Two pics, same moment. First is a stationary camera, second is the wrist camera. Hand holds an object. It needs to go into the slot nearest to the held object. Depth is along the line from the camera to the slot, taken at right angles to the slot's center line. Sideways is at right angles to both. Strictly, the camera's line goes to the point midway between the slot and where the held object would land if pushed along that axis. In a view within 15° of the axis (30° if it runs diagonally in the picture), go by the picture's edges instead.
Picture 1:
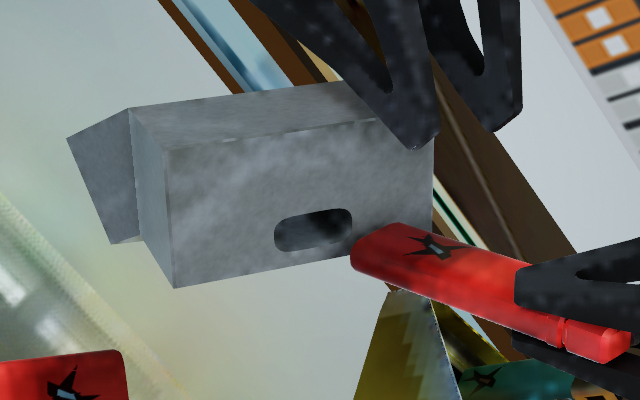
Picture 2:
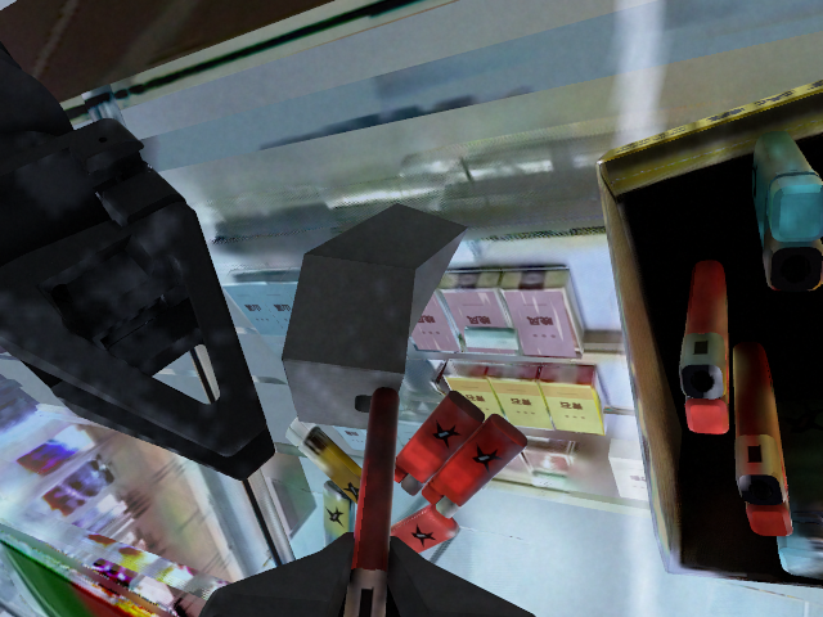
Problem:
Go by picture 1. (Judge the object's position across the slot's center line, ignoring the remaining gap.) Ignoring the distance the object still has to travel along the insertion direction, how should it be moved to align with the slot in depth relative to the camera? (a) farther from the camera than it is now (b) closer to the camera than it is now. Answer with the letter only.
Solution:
b

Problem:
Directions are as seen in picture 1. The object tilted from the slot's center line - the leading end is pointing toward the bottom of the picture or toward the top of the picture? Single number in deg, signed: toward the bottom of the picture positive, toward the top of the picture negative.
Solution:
19

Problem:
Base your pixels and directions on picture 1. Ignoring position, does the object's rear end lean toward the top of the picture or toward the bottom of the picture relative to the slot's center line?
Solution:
Up

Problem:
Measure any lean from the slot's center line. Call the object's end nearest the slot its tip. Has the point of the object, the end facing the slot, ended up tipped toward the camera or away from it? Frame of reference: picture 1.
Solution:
Toward the camera

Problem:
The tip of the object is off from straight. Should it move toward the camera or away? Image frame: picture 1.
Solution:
away

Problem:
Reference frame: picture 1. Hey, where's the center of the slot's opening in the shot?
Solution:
(313, 230)

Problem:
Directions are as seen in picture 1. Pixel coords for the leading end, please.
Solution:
(373, 244)

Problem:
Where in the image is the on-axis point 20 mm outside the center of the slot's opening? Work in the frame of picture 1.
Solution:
(341, 257)

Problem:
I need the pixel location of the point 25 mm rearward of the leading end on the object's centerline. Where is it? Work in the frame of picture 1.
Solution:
(444, 269)

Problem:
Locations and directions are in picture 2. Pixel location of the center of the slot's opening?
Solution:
(368, 404)

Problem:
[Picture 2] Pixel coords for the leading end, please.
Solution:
(384, 407)

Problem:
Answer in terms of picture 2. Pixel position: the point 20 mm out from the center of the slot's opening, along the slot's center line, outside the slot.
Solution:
(361, 455)

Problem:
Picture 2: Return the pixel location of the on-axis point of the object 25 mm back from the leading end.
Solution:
(378, 465)

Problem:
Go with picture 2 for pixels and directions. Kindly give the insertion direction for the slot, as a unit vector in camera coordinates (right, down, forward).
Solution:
[0.09, -0.89, 0.45]

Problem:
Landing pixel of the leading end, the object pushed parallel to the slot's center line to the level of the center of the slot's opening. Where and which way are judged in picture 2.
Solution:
(385, 393)

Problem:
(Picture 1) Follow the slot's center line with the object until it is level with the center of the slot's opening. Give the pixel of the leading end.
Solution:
(366, 238)
